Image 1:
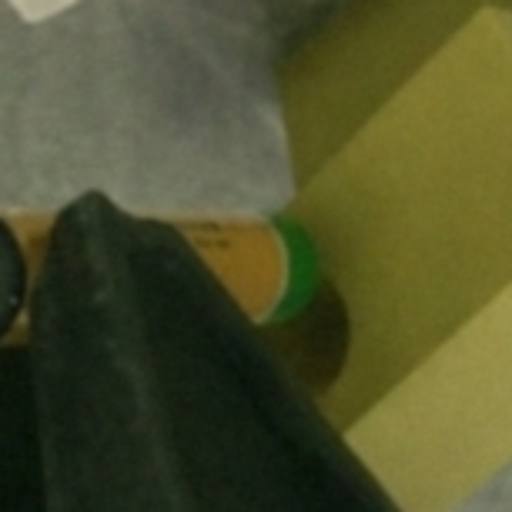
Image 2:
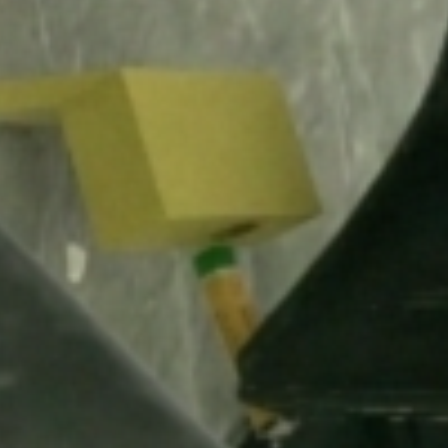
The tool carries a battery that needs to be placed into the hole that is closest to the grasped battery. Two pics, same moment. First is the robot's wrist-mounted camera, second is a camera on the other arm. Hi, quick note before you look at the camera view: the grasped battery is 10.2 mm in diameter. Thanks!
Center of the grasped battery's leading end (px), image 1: (279, 265)
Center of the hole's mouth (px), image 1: (293, 334)
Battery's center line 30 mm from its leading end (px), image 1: (81, 273)
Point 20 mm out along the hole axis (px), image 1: (144, 329)
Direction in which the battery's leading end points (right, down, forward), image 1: [0.52, 0.08, 0.85]
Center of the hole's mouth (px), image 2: (232, 232)
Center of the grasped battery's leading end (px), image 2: (209, 250)
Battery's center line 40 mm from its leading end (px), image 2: (273, 412)
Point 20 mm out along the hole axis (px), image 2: (259, 316)
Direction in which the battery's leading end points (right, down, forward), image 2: [-0.28, -0.77, 0.57]
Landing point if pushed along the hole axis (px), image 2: (206, 240)
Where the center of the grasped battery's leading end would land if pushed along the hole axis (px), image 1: (296, 267)

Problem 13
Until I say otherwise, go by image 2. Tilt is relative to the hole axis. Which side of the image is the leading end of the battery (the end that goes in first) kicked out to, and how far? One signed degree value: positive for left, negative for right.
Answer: 3.8°

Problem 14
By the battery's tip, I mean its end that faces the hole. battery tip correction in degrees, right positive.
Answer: 3.8

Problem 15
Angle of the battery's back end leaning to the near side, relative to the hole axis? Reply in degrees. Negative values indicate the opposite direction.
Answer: +8.5

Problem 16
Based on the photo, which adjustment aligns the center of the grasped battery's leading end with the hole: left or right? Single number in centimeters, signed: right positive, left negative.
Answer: +0.63

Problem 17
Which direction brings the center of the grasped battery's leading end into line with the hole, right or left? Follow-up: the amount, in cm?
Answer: Right, 0.63 cm

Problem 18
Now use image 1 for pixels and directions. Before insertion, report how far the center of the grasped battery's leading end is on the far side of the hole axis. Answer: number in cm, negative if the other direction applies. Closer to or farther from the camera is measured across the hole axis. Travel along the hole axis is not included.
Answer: +0.01
